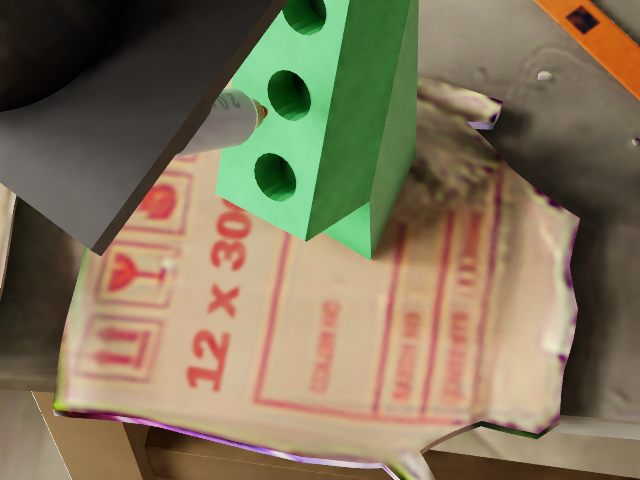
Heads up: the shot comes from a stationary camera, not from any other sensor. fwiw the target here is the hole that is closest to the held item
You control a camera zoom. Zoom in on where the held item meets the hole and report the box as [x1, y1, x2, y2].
[170, 10, 340, 180]
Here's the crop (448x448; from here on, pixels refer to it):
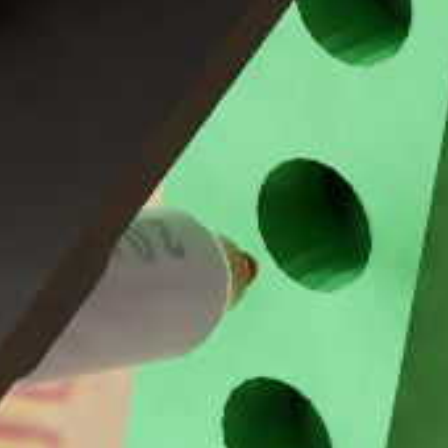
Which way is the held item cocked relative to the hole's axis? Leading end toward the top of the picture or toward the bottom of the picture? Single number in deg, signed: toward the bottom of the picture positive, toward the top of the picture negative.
9
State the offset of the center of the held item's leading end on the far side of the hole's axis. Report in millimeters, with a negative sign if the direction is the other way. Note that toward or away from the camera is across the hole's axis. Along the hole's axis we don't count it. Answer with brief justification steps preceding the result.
Leading end at (251, 267), hole at (313, 225)
Gap along the axis ≈ 10.0 mm
Pushed straight in, it lands at (306, 238)
Its miss has a component of 12.5 px to the far side
Scale that way ≈ 6.99 px/mm
Offset = 12.5 / 6.99 = 1.8 mm
Final answer: 1.8
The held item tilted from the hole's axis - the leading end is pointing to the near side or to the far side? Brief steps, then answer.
Leading end at (251, 267)
20 mm back along its center line: (157, 282)
If it were straight, that would be at (135, 329)
The difference has a component of 35.2 px to the near side
At about 7.07 px/mm, that's 35.2 / 7.07 = 5.0 mm
Its rear end leans asin(5.0 / 20) = 14° that way, so its leading end points to the far side
Final answer: Far side
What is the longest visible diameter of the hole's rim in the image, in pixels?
141
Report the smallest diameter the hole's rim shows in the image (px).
105
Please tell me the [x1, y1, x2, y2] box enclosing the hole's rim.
[256, 157, 371, 292]
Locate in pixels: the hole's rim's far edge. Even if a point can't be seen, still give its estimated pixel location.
(266, 250)
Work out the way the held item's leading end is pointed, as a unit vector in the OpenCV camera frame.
[0.45, -0.14, 0.88]
